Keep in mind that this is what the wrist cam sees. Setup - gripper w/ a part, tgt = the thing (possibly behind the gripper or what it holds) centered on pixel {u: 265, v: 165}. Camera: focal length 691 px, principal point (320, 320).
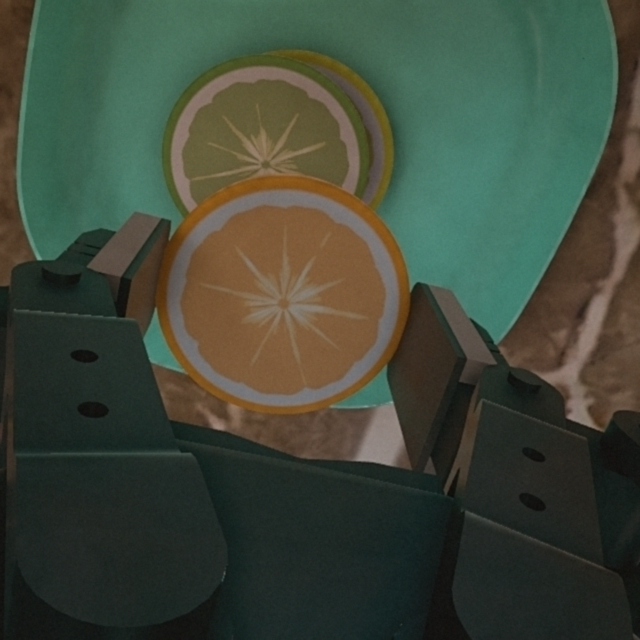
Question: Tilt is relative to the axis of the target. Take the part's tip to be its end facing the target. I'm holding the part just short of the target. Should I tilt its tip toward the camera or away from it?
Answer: Toward the camera.
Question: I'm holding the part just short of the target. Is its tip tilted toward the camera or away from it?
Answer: Away from the camera.
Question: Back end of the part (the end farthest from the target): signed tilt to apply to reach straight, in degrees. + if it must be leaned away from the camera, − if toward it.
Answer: 6°
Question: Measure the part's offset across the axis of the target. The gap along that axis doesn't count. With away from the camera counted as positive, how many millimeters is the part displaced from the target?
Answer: 15.7 mm
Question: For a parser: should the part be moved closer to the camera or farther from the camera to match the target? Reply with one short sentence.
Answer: It should be moved closer to the camera.
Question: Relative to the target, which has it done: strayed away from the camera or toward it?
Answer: away
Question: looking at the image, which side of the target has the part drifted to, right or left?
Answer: right
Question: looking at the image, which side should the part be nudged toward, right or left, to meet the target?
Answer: left
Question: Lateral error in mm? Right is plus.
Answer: 7.0 mm
